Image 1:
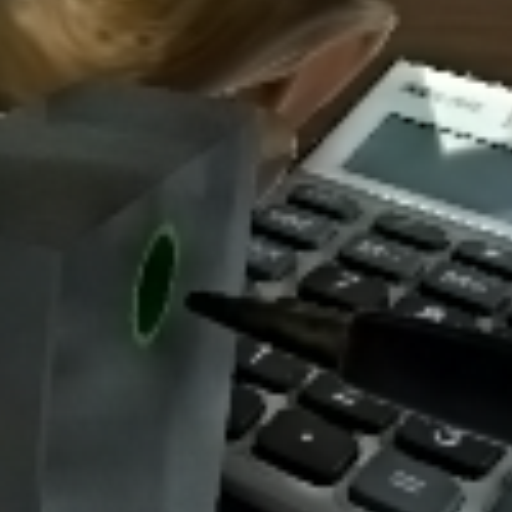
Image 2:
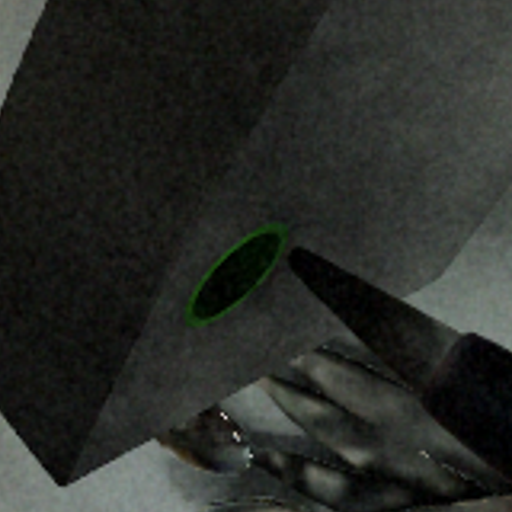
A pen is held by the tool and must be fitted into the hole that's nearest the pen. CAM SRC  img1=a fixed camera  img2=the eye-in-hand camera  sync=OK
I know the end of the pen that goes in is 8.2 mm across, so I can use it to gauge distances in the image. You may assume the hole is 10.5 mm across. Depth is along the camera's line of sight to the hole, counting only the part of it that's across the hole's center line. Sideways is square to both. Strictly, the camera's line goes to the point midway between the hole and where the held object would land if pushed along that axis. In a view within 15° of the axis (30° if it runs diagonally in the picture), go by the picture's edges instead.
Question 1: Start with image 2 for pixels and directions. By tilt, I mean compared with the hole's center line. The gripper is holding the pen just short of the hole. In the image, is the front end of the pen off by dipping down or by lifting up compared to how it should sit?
down

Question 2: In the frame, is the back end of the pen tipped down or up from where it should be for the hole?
up

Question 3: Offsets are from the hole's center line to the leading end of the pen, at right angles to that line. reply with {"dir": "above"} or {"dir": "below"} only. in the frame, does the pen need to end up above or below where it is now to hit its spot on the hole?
{"dir": "below"}

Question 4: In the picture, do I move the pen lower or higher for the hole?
Move it lower in the picture.

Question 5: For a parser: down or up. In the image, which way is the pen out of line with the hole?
up
